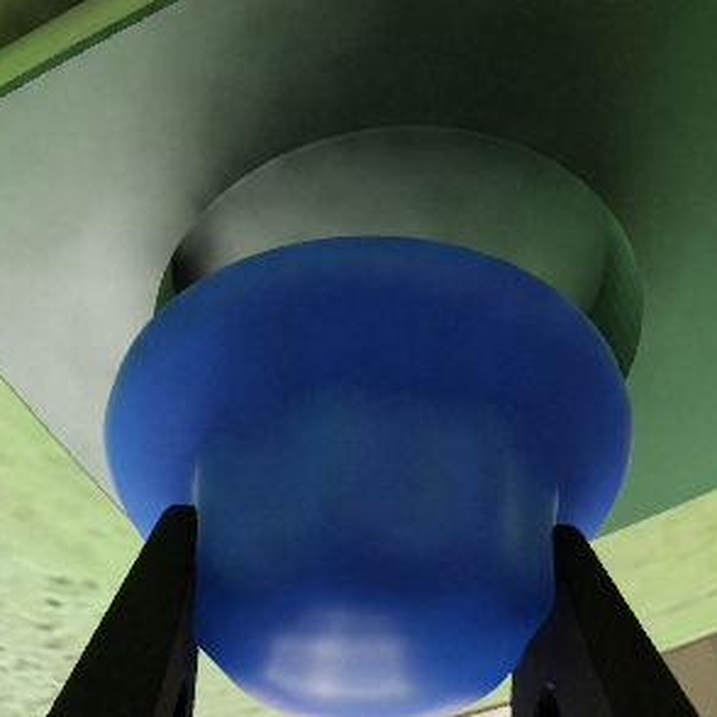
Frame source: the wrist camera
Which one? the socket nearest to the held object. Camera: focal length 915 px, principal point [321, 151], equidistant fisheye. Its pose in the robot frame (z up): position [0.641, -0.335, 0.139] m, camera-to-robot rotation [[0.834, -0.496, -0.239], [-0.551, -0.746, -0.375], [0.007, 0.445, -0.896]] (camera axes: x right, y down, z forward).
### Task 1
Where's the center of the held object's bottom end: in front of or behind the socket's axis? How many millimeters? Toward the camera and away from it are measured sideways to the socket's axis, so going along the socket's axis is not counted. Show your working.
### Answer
Leading end at [368, 456], socket at [402, 352]
Gap along the axis ≈ 16.3 mm
Pushed straight in, it lands at [362, 360]
Its miss has a component of 4.3 px away from the viewer
Scale that way ≈ 6.35 px/mm
Offset = 4.3 / 6.35 = 0.7 mm
Answer: Behind, 0.7 mm
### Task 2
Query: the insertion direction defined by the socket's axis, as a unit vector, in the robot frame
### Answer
[0.00, 0.00, -1.00]
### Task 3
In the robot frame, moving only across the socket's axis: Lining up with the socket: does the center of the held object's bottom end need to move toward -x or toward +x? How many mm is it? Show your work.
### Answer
Move to the right ≈ 4.9 mm, along [0.89, -0.45, 0.00]
Move away from the viewer ≈ -0.7 mm, along [-0.45, -0.89, 0.00]
x: 4.9 × 0.89 + -0.7 × -0.45 = 4.7 mm
Answer: +x, 4.7 mm
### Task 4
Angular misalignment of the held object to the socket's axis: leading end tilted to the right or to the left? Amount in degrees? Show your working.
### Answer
Leading end at [368, 456]
20 mm back along its center line: [368, 608]
If it were straight, that would be at [378, 607]
The difference has a component of 9.4 px to the left
At about 11.01 px/mm, that's 9.4 / 11.01 = 0.9 mm
Its rear end leans asin(0.9 / 20) = 3° that way, so its leading end points to the right
Answer: Right, 3°
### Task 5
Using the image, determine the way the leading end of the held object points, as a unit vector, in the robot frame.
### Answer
[0.04, -0.02, -1.00]
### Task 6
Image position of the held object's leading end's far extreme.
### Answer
[385, 604]
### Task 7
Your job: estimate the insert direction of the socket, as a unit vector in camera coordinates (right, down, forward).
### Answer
[-0.01, -0.44, 0.90]
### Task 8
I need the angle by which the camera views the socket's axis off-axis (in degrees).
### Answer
39°
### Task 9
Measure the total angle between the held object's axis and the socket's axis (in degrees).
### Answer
2°
